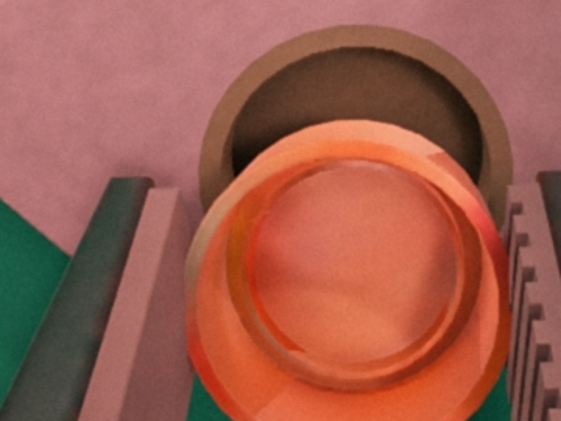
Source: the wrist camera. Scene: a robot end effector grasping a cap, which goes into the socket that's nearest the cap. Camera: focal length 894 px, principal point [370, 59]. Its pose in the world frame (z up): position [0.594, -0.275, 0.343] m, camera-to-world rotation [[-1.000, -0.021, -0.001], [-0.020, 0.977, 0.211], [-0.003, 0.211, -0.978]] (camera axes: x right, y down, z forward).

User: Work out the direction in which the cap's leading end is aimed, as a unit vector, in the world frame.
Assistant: [0.00, 0.15, -0.99]

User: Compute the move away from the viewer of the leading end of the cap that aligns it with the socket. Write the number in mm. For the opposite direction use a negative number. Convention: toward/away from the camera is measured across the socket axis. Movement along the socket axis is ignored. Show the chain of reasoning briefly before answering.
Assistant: Leading end at [354, 260], socket at [355, 178]
Gap along the axis ≈ 11.7 mm
Pushed straight in, it lands at [356, 220]
Its miss has a component of 41.5 px away from the viewer
Scale that way ≈ 7.52 px/mm
Offset = 41.5 / 7.52 = 5.5 mm
So: -5.5

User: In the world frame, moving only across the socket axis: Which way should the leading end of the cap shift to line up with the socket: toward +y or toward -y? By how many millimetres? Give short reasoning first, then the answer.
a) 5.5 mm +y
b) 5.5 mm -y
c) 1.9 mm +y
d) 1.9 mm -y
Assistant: Move to the right ≈ -0.3 mm, along [-1.00, 0.03, 0.00]
Move away from the viewer ≈ -5.5 mm, along [0.03, 1.00, 0.00]
y: -0.3 × 0.03 + -5.5 × 1.0 = -5.5 mm
So: b

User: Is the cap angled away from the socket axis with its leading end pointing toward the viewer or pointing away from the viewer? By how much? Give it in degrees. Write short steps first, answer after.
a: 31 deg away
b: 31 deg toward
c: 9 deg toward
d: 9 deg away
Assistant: If it were straight, the cap would be seen about 25° from end-on
It's seen about 16° from end-on
Its rear end leans 25 - 16 = 9° toward the viewer, so its leading end points away from the viewer
So: d

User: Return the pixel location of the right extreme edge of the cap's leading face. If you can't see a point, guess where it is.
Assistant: [496, 267]

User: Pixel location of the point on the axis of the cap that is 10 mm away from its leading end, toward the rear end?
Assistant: [352, 287]

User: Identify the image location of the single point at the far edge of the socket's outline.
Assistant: [348, 304]

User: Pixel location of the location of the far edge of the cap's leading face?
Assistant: [346, 399]

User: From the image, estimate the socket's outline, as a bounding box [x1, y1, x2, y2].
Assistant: [221, 47, 491, 303]

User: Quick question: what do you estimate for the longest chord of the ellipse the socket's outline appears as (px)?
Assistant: 272 px

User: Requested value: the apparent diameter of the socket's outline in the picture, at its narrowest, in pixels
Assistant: 256 px

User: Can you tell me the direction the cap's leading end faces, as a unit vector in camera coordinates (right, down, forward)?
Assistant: [0.00, -0.06, 1.00]
